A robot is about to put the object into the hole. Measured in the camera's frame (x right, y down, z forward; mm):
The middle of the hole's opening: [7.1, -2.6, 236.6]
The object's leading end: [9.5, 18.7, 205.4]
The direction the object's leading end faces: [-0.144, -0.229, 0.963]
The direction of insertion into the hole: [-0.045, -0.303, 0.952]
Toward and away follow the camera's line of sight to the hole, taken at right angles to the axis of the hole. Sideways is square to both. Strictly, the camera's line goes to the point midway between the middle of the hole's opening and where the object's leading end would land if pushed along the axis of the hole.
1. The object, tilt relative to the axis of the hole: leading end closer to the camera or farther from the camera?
Farther

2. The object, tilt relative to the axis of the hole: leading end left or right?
Left

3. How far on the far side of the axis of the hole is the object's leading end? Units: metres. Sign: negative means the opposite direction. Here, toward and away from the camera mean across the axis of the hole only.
+0.0108
